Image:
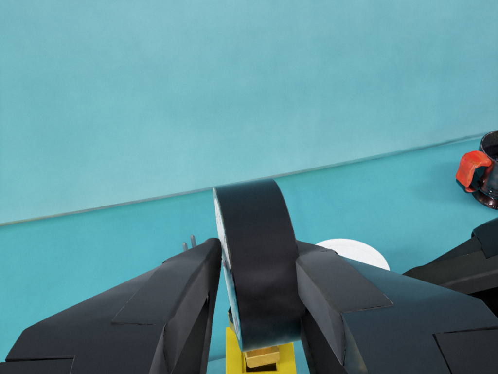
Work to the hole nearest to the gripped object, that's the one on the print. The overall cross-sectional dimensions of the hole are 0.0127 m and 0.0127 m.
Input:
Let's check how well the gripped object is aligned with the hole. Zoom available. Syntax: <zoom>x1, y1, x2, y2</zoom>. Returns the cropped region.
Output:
<zoom>180, 244, 310, 374</zoom>
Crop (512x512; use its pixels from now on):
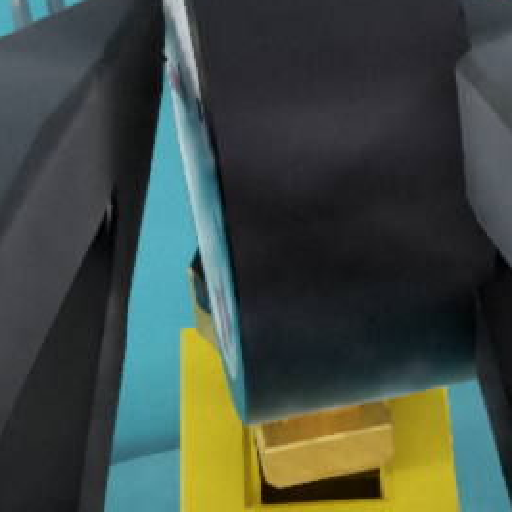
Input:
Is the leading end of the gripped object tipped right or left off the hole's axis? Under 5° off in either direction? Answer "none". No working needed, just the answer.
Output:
none
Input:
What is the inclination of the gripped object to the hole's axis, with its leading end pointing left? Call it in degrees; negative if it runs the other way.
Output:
1
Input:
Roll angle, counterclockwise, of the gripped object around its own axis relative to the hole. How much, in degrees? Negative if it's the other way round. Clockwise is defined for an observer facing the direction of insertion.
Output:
9
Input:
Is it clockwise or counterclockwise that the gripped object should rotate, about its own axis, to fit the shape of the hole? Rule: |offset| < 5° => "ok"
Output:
clockwise
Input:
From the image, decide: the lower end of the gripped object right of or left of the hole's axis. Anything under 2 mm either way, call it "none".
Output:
none
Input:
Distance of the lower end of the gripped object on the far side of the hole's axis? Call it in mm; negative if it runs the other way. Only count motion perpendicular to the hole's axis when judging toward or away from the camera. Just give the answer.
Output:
-1.9
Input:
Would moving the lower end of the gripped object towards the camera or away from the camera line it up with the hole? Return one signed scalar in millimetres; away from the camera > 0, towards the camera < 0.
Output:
1.9
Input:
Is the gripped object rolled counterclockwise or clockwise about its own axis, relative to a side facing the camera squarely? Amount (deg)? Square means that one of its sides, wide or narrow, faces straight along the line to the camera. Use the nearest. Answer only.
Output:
counterclockwise, 9°
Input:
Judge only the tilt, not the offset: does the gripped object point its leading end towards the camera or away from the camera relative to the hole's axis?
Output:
towards
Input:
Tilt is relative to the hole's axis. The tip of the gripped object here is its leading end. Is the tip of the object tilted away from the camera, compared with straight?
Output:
No
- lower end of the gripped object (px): [317, 431]
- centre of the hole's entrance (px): [315, 436]
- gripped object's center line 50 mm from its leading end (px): [297, 78]
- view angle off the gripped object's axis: 32°
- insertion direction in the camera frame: [0.05, 0.74, 0.67]
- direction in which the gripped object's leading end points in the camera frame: [0.05, 0.76, 0.65]
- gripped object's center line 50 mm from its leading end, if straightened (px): [293, 94]
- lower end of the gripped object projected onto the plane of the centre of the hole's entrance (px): [319, 454]
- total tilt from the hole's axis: 2°
